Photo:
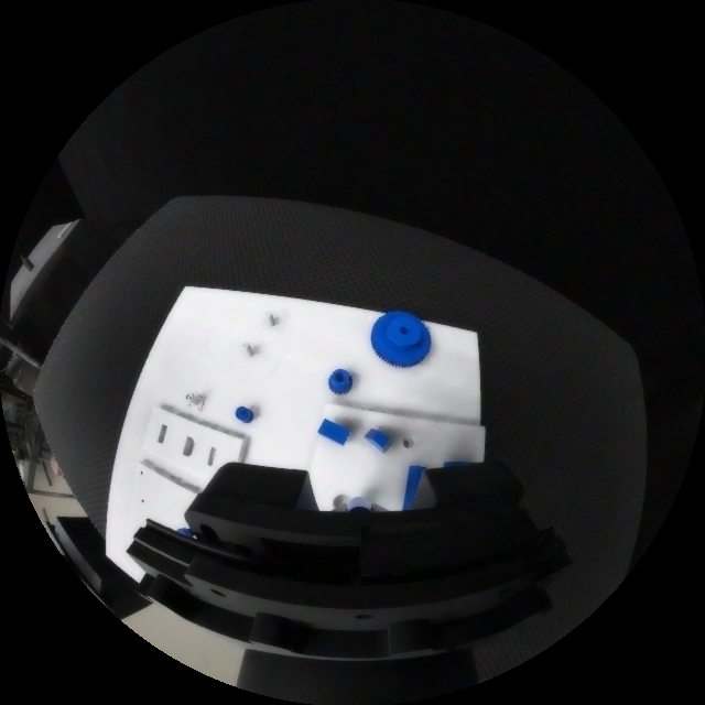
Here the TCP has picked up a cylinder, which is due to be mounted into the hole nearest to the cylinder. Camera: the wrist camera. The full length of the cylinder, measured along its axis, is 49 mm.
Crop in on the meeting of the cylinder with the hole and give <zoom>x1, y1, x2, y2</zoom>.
<zoom>300, 450, 420, 570</zoom>
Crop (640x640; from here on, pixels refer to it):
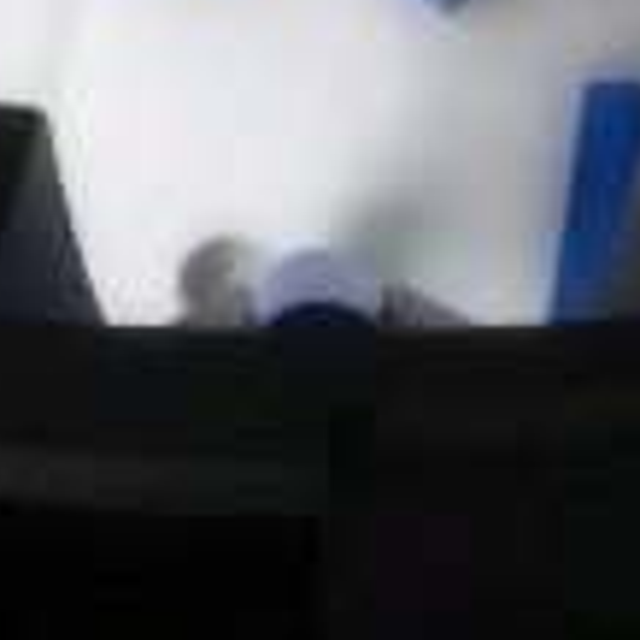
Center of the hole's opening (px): [234, 287]
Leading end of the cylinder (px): [315, 301]
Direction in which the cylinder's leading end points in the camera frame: [0.01, 0.45, 0.89]
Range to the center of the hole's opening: 20.6 cm
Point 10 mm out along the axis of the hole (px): [234, 298]
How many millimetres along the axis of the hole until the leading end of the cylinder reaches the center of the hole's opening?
Unclear from nearly end-on: probably 0 to 19 mm. A side view would help.
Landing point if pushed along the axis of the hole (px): [309, 288]
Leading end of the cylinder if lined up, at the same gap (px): [235, 300]
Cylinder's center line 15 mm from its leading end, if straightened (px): [323, 320]
